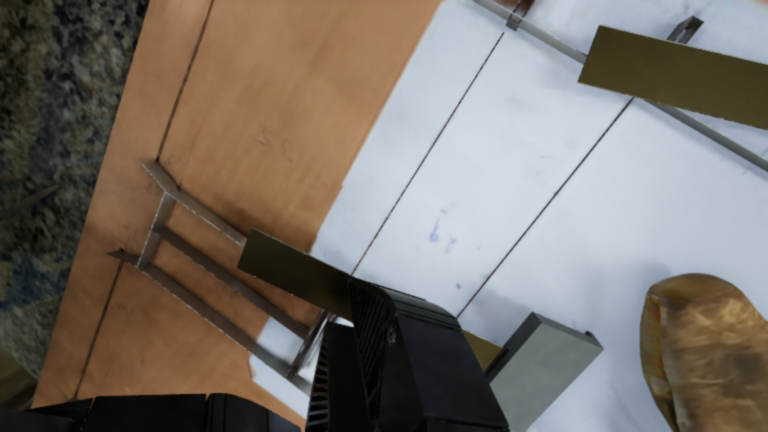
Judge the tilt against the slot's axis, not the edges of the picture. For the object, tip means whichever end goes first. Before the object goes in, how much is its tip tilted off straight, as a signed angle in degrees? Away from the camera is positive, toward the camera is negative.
-12°
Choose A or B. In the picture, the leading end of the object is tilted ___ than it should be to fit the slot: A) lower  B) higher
A
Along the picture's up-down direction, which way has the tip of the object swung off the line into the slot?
Downward
